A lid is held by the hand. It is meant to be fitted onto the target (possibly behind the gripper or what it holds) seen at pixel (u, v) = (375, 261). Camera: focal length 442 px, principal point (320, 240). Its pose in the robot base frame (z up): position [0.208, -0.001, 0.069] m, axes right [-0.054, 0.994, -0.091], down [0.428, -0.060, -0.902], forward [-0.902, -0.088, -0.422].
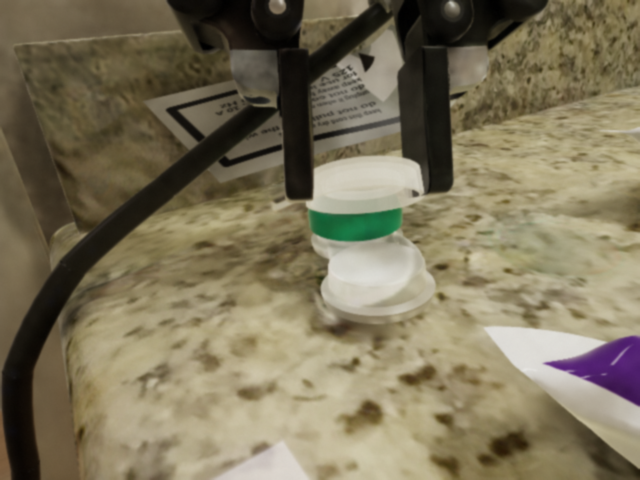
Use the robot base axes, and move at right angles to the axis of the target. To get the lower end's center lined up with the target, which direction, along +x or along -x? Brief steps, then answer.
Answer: Move right ≈ 2.3 mm, along [0.03, 1.00, 0.00]
Move to the far side ≈ -3.4 mm, along [-1.00, 0.03, 0.00]
x: 2.3 × 0.03 + -3.4 × -1.0 = 3.5 mm
=> +x

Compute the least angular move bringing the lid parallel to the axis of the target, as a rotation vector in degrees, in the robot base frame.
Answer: [-1, 34, 0]

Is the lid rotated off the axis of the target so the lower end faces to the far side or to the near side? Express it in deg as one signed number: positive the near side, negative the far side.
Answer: 34

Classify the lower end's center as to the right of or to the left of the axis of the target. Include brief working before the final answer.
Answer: Lower end at (364, 202), target at (375, 261)
Gap along the axis ≈ 16.5 mm
Pushed straight on, it lands at (367, 255)
Its miss has a component of 8.1 px left
Scale that way ≈ 3.55 px/mm
Offset = 8.1 / 3.55 = 2.3 mm
=> Left

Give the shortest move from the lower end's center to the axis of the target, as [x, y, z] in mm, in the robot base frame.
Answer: [3.5, 2.2, 0.0]

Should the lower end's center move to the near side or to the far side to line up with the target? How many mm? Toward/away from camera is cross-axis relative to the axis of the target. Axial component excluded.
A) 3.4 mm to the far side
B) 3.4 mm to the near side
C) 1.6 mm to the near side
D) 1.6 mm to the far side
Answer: B

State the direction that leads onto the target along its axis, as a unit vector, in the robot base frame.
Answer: [0.00, 0.00, -1.00]
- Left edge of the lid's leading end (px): (306, 206)
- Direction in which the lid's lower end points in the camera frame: [0.06, 0.99, -0.16]
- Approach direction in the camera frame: [0.09, 0.90, 0.42]
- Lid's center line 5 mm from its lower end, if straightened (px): (363, 184)
